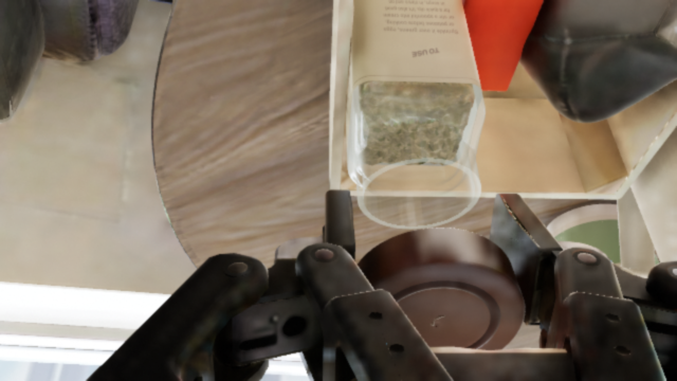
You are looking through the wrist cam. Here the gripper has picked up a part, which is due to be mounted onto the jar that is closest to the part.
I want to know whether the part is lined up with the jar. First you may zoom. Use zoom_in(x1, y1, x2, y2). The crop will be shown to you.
zoom_in(240, 21, 600, 381)
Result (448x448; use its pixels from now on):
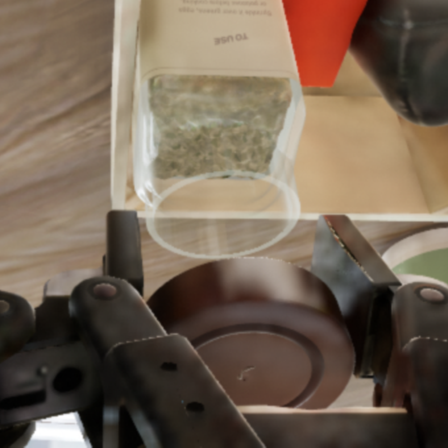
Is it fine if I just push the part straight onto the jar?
No. Swing the part's rear end 3° left and 16° to the far side, pivoting on its leading end. Shift the part 5.1 mm to the far side. Then push it straight on.
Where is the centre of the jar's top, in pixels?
(222,218)
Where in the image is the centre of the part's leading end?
(237,331)
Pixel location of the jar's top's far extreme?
(227,258)
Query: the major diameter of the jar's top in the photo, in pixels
154
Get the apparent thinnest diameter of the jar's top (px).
87
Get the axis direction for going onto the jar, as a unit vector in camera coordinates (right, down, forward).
[-0.01, -0.81, 0.58]
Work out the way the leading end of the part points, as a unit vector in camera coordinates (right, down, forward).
[-0.01, -0.62, 0.78]
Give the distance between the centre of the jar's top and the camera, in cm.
18.0 cm
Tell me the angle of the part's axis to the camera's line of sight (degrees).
49
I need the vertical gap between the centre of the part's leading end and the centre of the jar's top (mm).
33.4
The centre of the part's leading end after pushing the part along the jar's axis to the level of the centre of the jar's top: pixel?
(222,206)
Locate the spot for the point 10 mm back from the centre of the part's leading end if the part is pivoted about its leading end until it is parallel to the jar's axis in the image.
(242,374)
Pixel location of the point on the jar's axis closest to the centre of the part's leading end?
(236,341)
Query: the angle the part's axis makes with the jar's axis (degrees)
16
